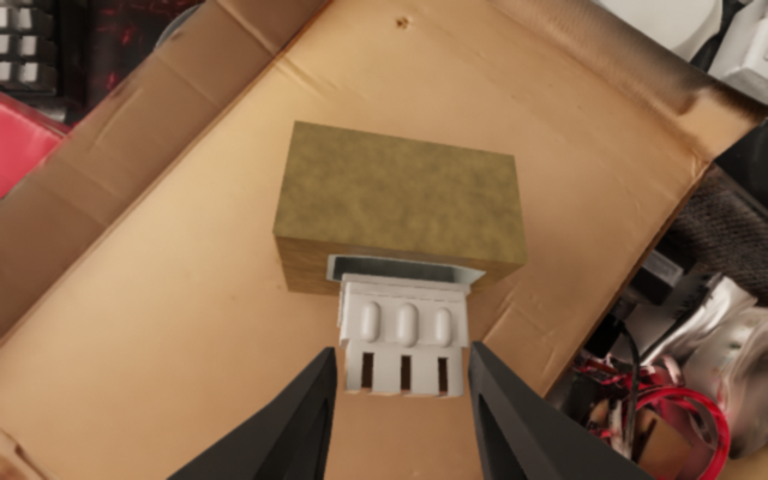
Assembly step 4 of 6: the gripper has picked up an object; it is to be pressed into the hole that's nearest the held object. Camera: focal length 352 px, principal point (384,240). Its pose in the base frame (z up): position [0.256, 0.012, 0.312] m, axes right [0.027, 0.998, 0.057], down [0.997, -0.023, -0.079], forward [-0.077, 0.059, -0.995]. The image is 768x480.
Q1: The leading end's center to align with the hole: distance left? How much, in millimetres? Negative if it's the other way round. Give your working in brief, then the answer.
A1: Leading end at (402,288), hole at (401,276)
Gap along the axis ≈ 0.6 mm
Pushed straight in, it lands at (402,286)
Its miss has a component of 0.8 px right
Scale that way ≈ 2.95 px/mm
Offset = 0.8 / 2.95 = 0.3 mm
So: 0.3

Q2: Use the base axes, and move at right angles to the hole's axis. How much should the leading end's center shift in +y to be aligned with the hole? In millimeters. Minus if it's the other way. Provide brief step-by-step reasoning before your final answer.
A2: Move right ≈ -0.3 mm, along [0.06, 0.99, 0.11]
Move away from the camera ≈ -11.7 mm, along [0.35, 0.08, -0.93]
y: -0.3 × 0.99 + -11.7 × 0.08 = -1.2 mm
So: -1.2

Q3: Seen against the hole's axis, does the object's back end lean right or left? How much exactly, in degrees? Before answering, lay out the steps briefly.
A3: Leading end at (402,288)
30 mm back along its center line: (400,379)
If it were straight, that would be at (399,379)
The difference has a component of 0.8 px right
At about 3.16 px/mm, that's 0.8 / 3.16 = 0.3 mm
Its back end leans asin(0.3 / 30) = 1° that way, so its leading end points left
So: right, 1°

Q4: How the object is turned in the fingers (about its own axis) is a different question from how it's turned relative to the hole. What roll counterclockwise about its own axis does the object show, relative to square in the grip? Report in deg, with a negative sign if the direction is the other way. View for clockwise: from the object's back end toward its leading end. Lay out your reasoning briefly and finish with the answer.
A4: Across its leading end, its midline runs from (341,283) to (460,293)
Square in the fingers, that would run from (342,287) to (463,289)
So it's rolled about 12° clockwise
So: -12

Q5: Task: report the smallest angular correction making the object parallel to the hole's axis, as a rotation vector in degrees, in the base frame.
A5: [0, 2, 0]

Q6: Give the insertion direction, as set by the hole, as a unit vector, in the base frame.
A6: [-0.93, 0.09, -0.34]

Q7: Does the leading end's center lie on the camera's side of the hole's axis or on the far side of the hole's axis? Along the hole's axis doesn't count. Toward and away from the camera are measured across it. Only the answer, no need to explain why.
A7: far side

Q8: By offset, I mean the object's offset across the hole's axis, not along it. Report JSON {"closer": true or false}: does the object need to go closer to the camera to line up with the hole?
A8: {"closer": true}

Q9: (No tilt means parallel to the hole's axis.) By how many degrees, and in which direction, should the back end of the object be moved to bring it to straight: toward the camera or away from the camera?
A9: 2°, away from the camera

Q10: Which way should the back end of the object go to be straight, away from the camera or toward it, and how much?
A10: Away from the camera, 2 degrees.

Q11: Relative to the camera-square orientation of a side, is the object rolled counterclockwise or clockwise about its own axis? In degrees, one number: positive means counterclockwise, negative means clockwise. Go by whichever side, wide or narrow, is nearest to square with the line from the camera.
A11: -11

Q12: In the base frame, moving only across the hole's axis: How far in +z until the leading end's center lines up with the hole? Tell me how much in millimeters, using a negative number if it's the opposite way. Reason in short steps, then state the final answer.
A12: Move right ≈ -0.3 mm, along [0.06, 0.99, 0.11]
Move away from the camera ≈ -11.7 mm, along [0.35, 0.08, -0.93]
z: -0.3 × 0.11 + -11.7 × -0.93 = 10.8 mm
So: 10.8
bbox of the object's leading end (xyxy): [340, 272, 471, 301]
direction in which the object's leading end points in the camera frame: [0.04, -0.89, 0.45]
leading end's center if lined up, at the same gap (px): (401,277)
